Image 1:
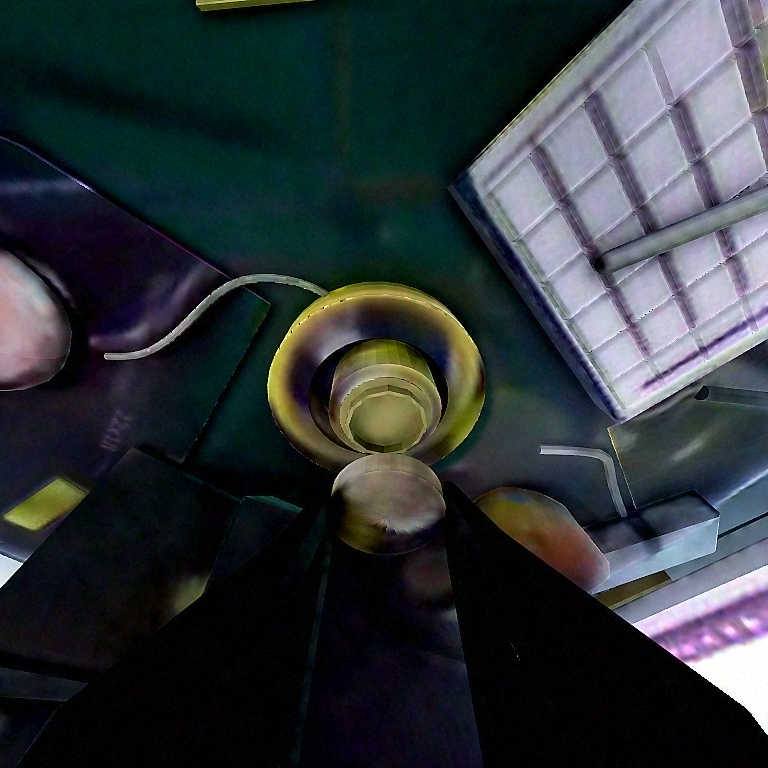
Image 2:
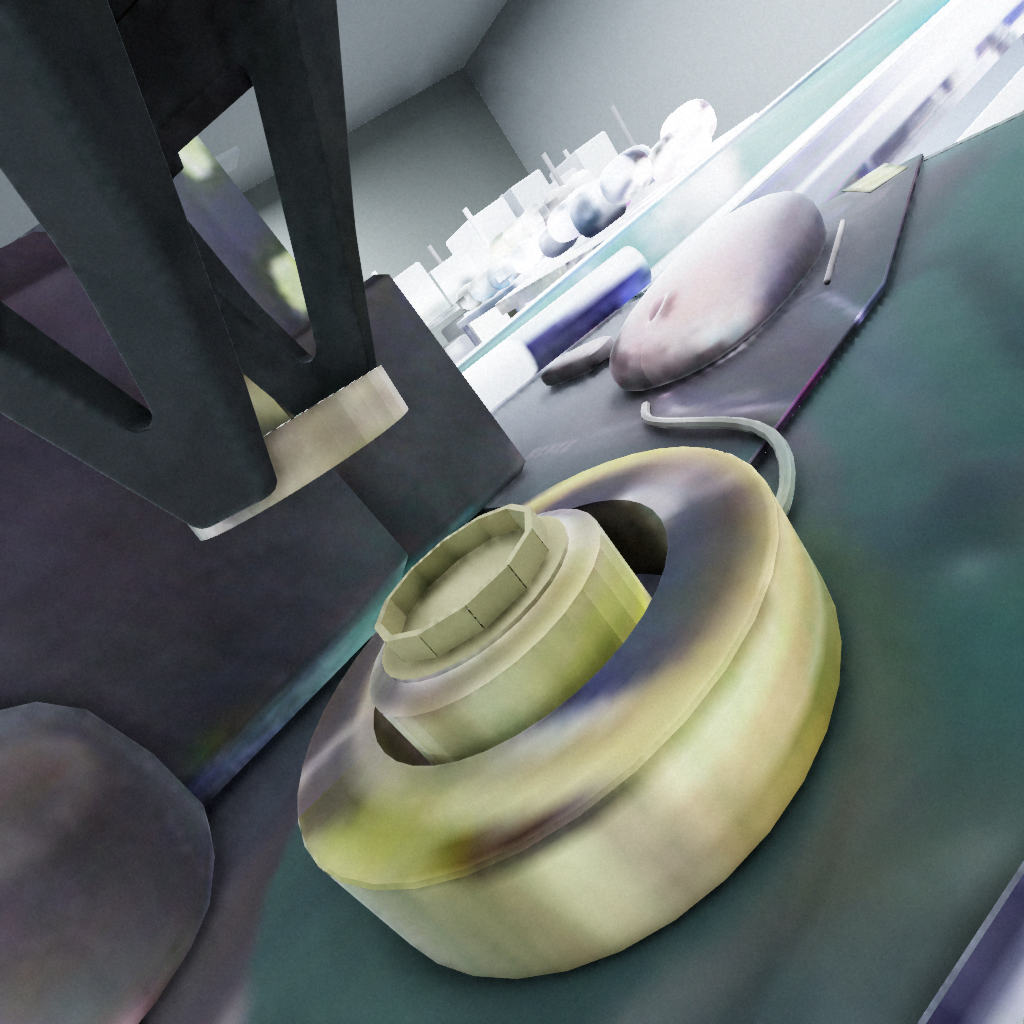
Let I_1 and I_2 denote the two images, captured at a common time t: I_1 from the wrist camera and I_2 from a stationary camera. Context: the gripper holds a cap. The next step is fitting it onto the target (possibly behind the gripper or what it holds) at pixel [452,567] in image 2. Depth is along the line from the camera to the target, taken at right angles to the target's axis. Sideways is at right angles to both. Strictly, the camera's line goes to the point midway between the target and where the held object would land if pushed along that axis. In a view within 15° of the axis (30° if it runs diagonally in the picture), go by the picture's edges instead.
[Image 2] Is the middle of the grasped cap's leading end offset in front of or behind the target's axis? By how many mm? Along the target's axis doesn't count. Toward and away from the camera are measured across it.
Behind, 8 mm
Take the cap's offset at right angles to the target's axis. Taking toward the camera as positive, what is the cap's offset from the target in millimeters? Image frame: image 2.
-8 mm
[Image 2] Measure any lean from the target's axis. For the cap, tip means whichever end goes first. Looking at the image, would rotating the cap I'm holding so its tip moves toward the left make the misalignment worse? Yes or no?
Yes
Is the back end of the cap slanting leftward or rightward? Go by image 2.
It slants rightward.
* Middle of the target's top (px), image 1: (386, 425)
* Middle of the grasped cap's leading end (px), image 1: (387, 497)
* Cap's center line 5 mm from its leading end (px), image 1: (387, 508)
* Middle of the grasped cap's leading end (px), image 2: (307, 469)
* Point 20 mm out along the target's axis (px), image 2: (378, 479)
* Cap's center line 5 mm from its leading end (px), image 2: (289, 444)
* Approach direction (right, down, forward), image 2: [0.58, 0.75, 0.32]
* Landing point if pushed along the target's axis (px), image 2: (410, 586)
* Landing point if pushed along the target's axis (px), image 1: (383, 445)
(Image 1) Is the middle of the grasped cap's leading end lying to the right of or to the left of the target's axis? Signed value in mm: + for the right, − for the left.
-2
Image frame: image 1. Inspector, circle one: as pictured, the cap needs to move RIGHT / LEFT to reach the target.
Right
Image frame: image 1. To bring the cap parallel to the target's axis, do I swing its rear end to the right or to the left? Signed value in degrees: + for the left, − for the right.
-3
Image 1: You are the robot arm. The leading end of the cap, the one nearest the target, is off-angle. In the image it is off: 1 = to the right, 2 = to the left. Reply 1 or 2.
1
